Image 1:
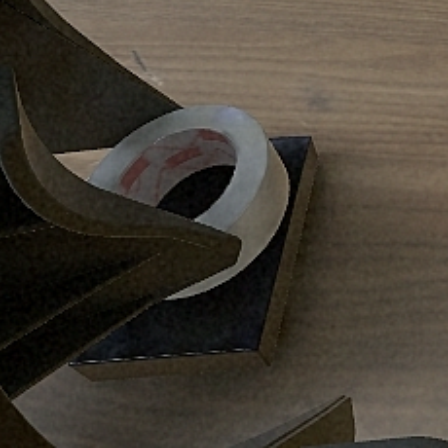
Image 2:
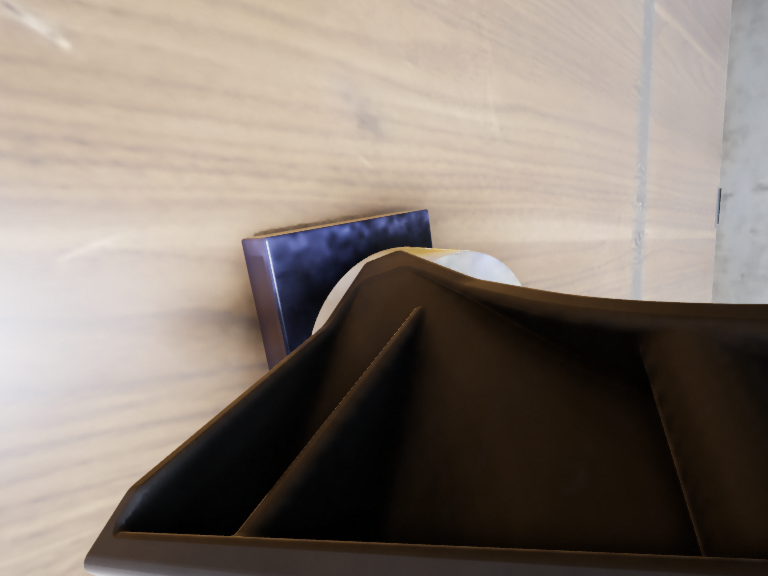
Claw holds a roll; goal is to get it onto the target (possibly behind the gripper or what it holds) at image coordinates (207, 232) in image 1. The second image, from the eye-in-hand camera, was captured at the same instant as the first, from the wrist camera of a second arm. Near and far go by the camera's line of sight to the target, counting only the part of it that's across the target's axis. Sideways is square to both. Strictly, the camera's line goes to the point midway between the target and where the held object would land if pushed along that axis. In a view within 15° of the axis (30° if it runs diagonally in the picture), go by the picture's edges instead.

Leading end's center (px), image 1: [205, 211]
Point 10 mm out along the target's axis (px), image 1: [199, 220]
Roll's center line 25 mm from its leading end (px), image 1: [179, 181]
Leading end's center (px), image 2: [399, 348]
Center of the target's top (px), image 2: [379, 353]
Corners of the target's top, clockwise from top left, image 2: [262, 236], [429, 207], [455, 431], [321, 522]
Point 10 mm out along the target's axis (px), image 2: [398, 359]
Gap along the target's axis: 10.3 mm
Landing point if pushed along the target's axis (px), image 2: [380, 343]
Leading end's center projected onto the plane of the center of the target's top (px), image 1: [213, 223]

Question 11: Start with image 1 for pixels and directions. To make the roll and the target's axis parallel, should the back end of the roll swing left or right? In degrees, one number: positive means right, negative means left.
3

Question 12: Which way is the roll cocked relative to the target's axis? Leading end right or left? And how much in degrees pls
Right, 3 degrees

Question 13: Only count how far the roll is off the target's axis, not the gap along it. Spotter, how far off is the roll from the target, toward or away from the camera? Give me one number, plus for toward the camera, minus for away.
-1.9 mm

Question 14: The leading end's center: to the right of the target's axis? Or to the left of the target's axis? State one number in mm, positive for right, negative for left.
3.2

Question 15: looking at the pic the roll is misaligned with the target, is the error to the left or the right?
to the right

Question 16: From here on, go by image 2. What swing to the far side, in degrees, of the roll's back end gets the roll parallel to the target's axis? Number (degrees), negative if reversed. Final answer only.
1
